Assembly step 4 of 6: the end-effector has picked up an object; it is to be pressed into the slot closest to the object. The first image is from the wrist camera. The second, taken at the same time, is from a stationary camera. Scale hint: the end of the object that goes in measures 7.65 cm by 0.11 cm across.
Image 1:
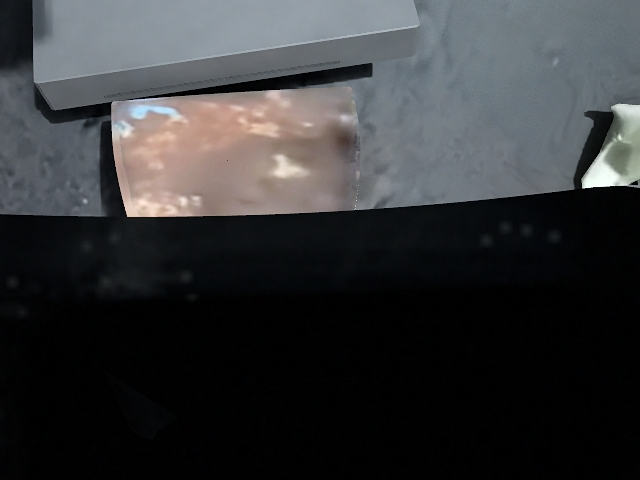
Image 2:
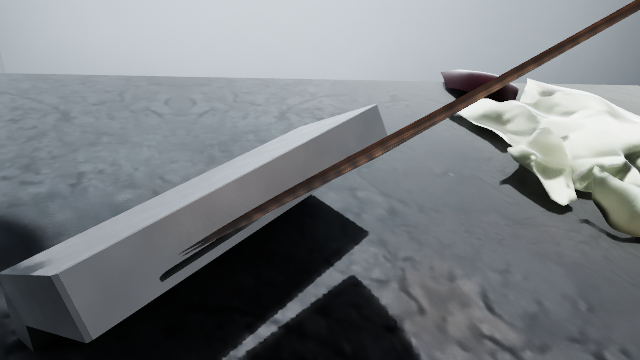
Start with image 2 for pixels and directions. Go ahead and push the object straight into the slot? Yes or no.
No. Swing the object's back end 12.6° toward the bottom of the picture and 7.2° to the far side, pivoting on its leading end. Twist it 4.5° counterclockwise, as seen from its back end. Shift the object 1 mm toward the bottom of the picture and 2 mm to the near side. Then guide it straight in.

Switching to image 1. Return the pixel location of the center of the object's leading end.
(233, 93)

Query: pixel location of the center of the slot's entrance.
(223, 79)

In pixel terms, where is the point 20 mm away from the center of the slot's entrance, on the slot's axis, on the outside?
(230, 131)

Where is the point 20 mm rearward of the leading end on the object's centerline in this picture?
(236, 137)

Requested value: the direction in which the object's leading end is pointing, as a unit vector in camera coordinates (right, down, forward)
[-0.11, -0.79, 0.60]

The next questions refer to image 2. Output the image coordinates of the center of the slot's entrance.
(275, 205)

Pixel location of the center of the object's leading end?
(297, 196)

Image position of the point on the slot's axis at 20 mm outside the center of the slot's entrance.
(328, 197)

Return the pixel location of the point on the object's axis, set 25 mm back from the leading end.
(355, 164)

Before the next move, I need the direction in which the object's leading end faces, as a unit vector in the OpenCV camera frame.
[-0.58, 0.33, 0.74]

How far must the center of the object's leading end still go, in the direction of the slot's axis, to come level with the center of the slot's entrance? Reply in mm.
6 mm

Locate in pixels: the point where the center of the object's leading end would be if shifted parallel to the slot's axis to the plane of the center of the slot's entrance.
(281, 199)

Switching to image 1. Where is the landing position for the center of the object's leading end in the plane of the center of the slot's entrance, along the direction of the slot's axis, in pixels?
(231, 76)

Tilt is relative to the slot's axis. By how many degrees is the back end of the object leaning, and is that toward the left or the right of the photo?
3.4°, toward the left.

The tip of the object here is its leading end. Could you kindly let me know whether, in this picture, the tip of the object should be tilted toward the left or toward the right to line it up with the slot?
The tip should be tilted toward the left.
